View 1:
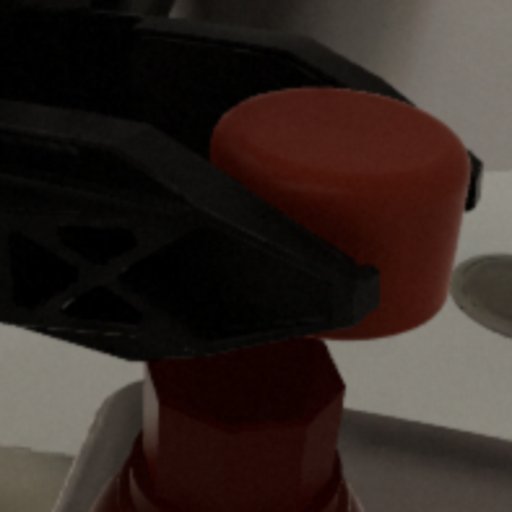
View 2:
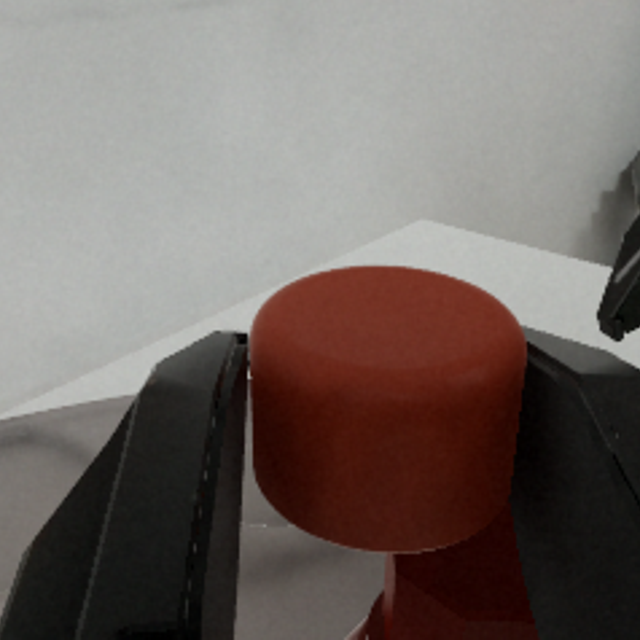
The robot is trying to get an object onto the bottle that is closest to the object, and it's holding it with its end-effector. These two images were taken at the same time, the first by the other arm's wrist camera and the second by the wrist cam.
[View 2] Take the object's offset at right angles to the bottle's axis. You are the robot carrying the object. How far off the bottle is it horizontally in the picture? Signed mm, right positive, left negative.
-13.7 mm
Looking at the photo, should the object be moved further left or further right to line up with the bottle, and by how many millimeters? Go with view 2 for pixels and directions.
Further right, 13.7 mm
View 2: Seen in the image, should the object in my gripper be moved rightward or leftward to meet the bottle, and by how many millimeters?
Rightward, 13.7 mm
